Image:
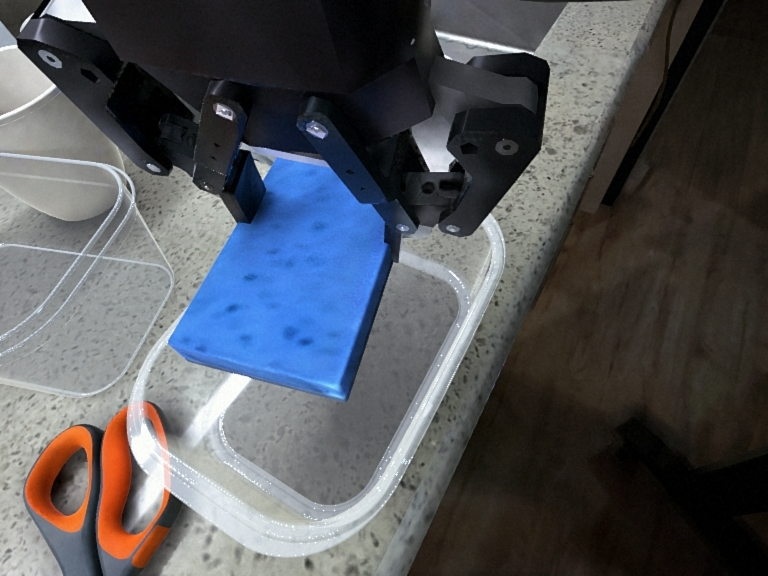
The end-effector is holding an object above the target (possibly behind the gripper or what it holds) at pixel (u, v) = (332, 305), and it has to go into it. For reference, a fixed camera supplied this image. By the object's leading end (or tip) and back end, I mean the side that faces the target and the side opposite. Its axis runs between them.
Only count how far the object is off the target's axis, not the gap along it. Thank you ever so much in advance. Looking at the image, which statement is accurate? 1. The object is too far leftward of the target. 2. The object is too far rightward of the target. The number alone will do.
1
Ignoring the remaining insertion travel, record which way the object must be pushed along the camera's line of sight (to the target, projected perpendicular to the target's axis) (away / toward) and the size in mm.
Toward, 13 mm
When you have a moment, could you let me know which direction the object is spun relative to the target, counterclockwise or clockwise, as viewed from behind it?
Counterclockwise
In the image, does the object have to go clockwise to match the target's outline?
Yes.
